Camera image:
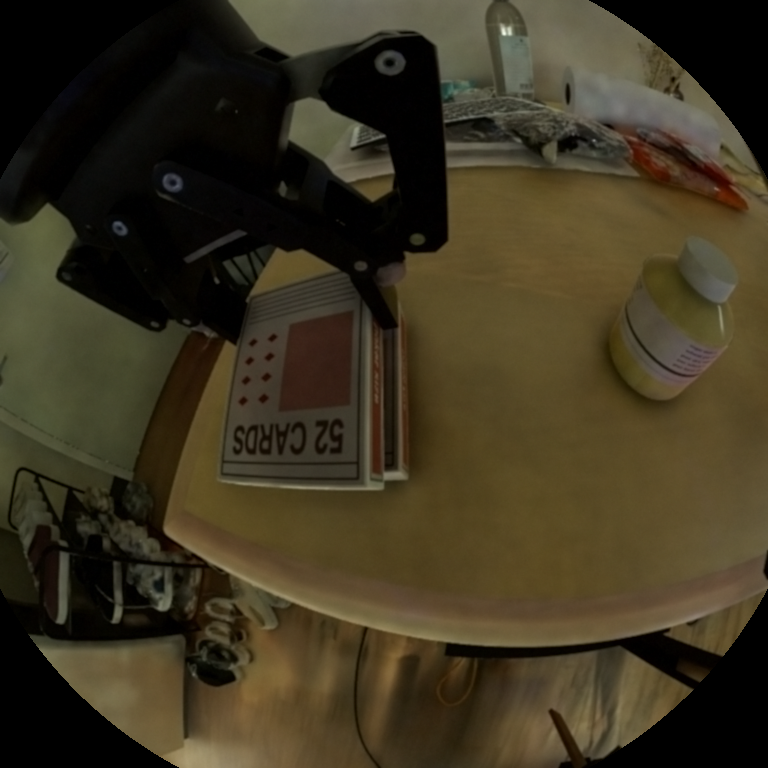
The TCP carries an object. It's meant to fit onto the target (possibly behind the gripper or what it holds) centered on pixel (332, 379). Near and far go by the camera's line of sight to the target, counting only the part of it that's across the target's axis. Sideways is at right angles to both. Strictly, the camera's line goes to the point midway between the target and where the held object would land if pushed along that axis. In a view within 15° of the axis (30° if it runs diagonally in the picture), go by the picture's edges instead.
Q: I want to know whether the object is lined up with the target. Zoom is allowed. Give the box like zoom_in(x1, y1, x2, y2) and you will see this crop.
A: zoom_in(110, 270, 460, 620)
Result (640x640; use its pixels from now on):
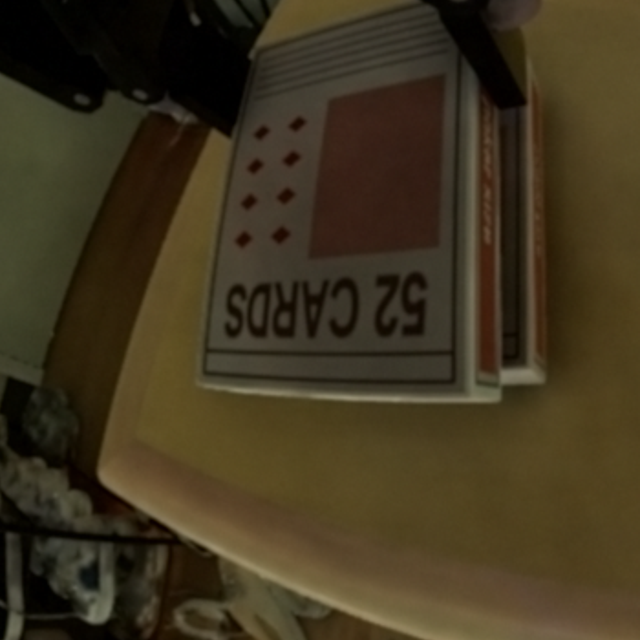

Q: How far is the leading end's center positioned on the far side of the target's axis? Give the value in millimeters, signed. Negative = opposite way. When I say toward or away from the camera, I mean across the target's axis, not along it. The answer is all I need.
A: -3.4

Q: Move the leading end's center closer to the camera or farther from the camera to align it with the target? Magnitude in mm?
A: 3.4 mm farther

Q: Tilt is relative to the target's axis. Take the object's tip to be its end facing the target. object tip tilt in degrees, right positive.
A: 6

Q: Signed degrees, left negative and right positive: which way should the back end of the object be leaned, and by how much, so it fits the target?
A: +6°

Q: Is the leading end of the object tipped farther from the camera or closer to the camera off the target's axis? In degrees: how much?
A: 4° farther

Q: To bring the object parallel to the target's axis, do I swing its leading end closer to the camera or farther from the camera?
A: closer

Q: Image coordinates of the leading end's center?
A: (368, 206)

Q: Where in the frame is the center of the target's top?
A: (407, 200)

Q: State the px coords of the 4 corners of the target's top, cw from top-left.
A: (331, 90), (528, 52), (533, 371), (277, 370)

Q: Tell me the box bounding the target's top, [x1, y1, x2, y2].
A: [277, 52, 533, 371]

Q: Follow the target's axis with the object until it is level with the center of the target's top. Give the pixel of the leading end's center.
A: (390, 230)

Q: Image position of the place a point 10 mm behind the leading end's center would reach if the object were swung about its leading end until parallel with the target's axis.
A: (348, 186)

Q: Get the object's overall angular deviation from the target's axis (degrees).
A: 7
